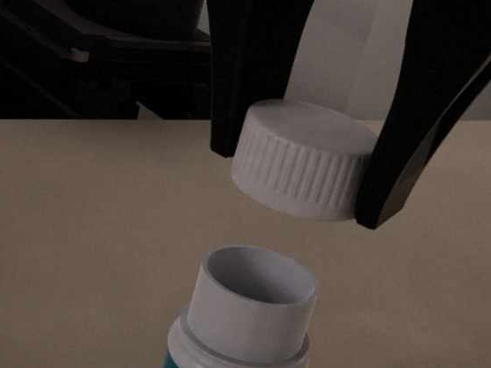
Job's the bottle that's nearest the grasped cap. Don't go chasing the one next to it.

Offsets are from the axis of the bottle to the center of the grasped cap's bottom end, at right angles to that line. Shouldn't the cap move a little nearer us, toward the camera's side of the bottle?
Yes
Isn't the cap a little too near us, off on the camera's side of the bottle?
No
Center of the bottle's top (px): [261, 274]
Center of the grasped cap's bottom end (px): [298, 189]
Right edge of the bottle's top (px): [319, 290]
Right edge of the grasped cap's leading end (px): [365, 208]
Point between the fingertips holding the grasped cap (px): [305, 177]
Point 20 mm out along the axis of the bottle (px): [282, 205]
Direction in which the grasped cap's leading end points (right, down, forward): [-0.30, 0.90, 0.33]
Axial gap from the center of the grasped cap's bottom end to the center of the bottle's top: 2.25 cm
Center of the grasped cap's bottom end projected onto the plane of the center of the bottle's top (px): [275, 265]
